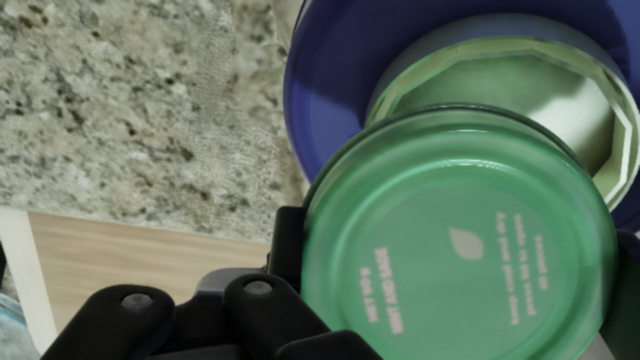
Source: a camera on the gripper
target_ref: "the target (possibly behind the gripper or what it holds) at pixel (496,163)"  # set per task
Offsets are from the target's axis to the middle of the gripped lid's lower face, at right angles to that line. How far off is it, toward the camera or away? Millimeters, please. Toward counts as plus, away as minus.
-9.7 mm

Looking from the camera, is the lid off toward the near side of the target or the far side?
Far side

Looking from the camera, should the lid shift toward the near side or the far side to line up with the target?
Near side

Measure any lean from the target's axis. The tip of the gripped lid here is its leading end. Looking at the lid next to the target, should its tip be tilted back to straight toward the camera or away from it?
Its tip should be tilted back toward the camera.

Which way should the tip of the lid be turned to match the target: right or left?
Right

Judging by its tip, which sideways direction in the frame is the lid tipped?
Left

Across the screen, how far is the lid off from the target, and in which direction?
12.7 mm to the left

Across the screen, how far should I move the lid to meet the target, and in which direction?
12.7 mm to the right

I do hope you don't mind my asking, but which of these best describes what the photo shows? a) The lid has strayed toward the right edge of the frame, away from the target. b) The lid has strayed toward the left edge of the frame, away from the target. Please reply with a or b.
b
